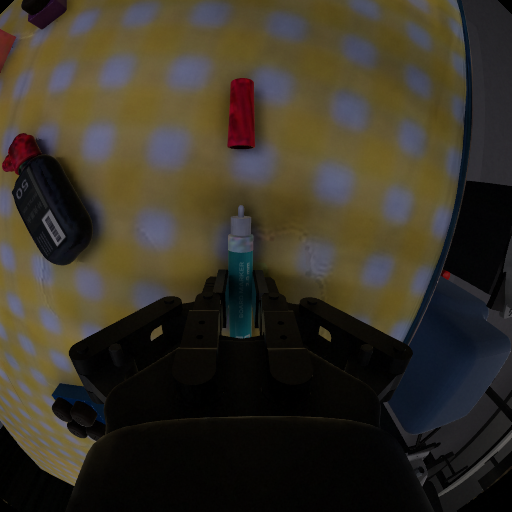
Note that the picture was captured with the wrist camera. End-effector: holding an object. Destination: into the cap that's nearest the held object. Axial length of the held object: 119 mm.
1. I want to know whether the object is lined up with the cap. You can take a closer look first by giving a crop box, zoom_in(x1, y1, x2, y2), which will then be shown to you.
zoom_in(180, 80, 360, 260)
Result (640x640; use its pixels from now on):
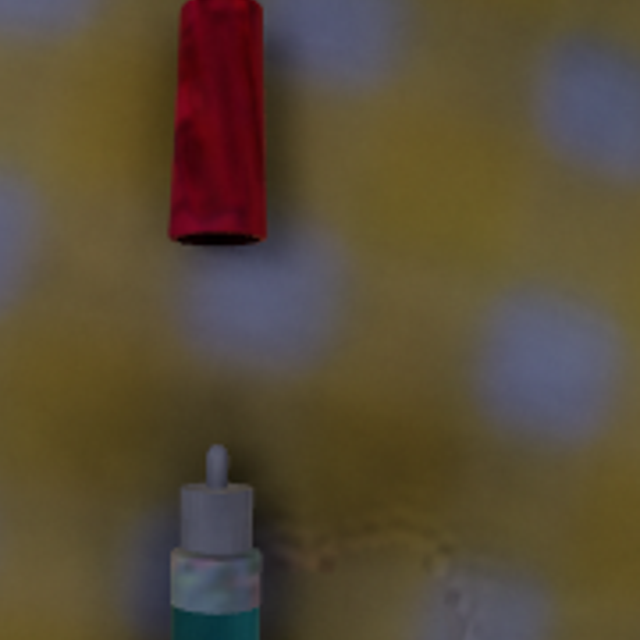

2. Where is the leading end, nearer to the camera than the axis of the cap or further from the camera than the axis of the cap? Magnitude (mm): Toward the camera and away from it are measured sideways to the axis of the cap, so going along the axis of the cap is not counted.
Hard to tell from this view: somewhere between 8.0 mm nearer and 9.0 mm further. I'd look again from closer, or from another side.
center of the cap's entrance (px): [217, 239]
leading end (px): [217, 444]
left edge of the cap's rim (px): [175, 239]
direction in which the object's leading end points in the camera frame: [0.02, -0.95, -0.30]
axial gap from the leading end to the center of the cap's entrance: 34.8 mm
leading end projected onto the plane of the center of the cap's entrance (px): [217, 238]
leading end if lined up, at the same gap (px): [217, 444]
